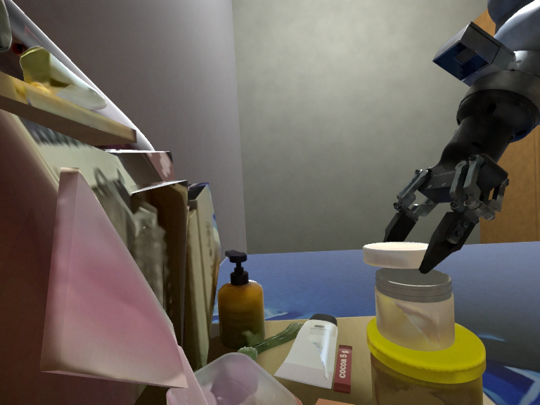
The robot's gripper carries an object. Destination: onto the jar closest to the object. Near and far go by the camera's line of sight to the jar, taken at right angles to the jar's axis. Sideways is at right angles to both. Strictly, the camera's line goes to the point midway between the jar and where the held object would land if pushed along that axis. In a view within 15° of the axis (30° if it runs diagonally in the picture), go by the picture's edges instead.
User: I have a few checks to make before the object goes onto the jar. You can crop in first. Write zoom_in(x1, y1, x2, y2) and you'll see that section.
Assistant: zoom_in(340, 190, 480, 330)
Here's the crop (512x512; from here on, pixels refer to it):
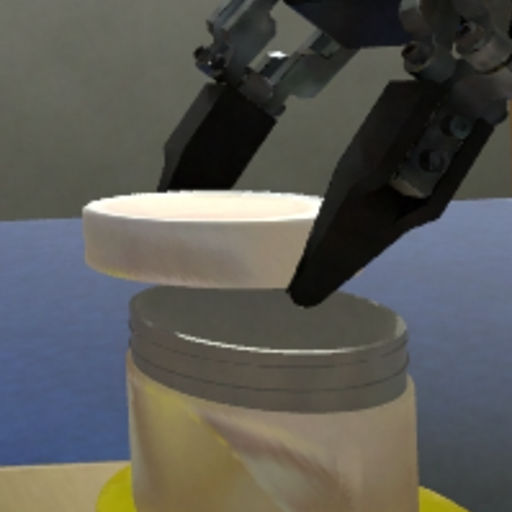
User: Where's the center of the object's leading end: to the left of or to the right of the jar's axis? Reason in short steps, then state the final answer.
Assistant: Lower end at [217, 263], jar at [259, 311]
Gap along the axis ≈ 6.5 mm
Pushed straight on, it lands at [218, 286]
Its miss has a component of 40.3 px to the left
Scale that way ≈ 4.22 px/mm
Offset = 40.3 / 4.22 = 9.5 mm
Answer: left
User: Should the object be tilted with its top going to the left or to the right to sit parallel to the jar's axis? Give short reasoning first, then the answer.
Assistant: Lower end at [217, 263]
10 mm back along its center line: [214, 226]
If it were straight, that would be at [215, 227]
The difference has a component of 1.2 px to the left
At about 4.01 px/mm, that's 1.2 / 4.01 = 0.3 mm
Its top leans asin(0.3 / 10) = 2° that way, so its lower end points to the right
Answer: right
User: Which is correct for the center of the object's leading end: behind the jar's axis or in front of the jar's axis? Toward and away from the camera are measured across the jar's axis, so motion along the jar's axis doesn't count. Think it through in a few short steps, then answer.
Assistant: Lower end at [217, 263], jar at [259, 311]
Gap along the axis ≈ 6.5 mm
Pushed straight on, it lands at [218, 286]
Its miss has a component of 22.0 px away from the viewer
Scale that way ≈ 1.07 px/mm
Offset = 22.0 / 1.07 = 20.6 mm
Answer: behind
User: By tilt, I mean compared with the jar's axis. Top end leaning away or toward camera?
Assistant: away
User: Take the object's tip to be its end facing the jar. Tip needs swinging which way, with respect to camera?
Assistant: Away from the camera.
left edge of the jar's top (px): [128, 301]
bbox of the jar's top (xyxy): [129, 278, 405, 353]
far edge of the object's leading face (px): [218, 242]
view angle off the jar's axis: 74°
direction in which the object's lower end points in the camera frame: [0.05, 1.00, -0.04]
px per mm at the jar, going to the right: 4.5
